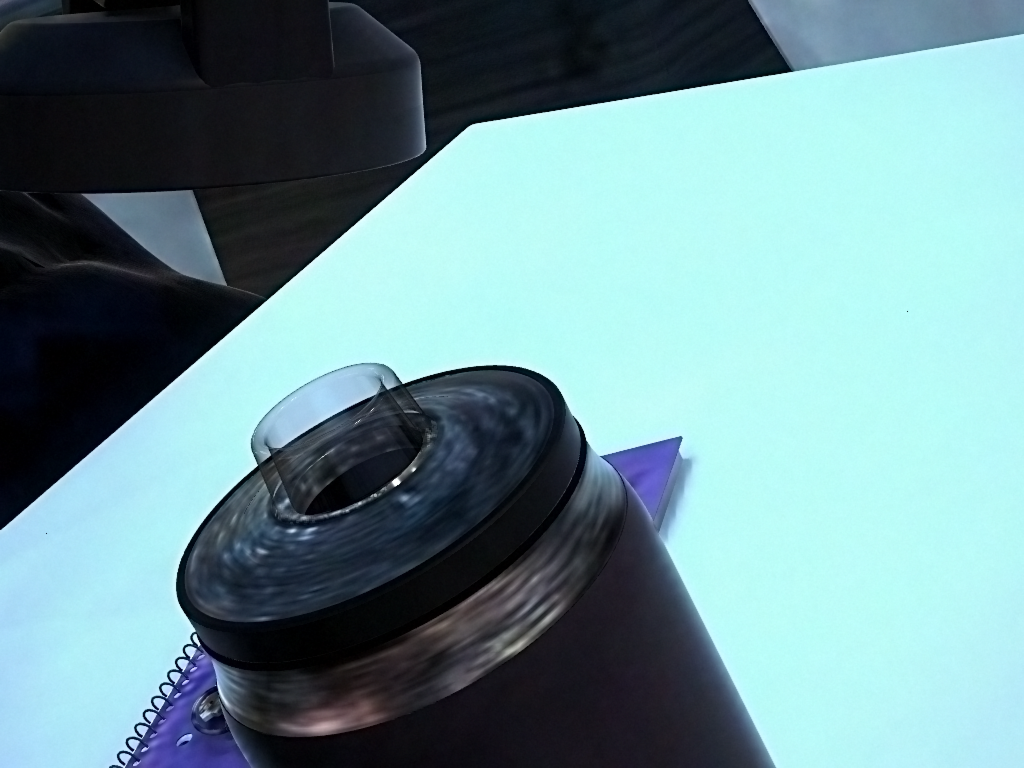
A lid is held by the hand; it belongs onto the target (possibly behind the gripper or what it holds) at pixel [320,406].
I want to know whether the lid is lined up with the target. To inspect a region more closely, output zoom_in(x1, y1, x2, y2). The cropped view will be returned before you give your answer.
zoom_in(0, 0, 610, 610)
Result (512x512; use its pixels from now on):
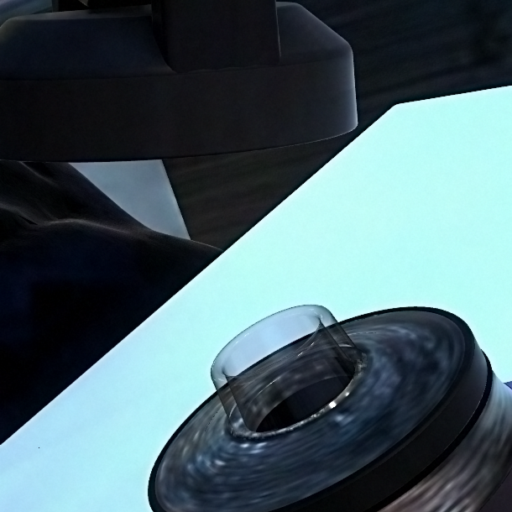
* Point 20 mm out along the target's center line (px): (223, 260)
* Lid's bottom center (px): (165, 135)
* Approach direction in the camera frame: [0.42, 0.81, 0.40]
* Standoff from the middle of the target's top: 47.5 mm
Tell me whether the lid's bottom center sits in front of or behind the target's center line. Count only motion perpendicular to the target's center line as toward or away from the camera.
Behind
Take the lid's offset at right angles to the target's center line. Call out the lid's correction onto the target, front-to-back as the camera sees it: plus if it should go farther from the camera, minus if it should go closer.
-2.3 mm
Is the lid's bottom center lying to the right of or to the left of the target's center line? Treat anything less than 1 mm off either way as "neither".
Right
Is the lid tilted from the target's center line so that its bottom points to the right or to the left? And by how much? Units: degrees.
25° left
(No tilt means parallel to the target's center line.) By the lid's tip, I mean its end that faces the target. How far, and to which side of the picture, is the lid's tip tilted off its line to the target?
25° to the left
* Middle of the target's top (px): (269, 341)
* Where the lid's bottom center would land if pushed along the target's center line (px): (276, 332)
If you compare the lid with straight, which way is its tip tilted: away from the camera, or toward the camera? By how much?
Toward the camera, 7 degrees
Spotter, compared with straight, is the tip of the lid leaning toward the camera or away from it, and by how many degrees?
Toward the camera, 7°
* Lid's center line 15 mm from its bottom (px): (159, 58)
